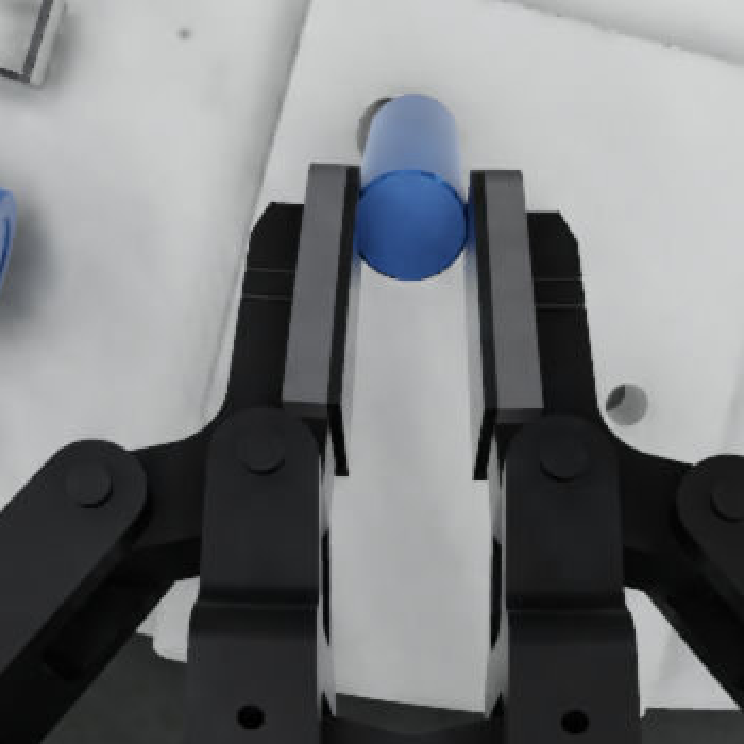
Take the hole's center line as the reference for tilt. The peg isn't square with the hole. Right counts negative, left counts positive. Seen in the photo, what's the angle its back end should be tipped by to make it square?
-8.3°

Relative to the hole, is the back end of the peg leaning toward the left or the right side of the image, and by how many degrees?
Toward the left side, 8.3 degrees

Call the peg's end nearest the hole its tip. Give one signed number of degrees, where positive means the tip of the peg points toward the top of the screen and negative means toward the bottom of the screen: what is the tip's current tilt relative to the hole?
15.0

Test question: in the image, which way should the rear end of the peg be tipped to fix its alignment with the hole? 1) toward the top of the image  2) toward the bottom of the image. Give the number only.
1

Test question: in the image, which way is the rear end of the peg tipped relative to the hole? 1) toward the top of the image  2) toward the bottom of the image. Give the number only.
2
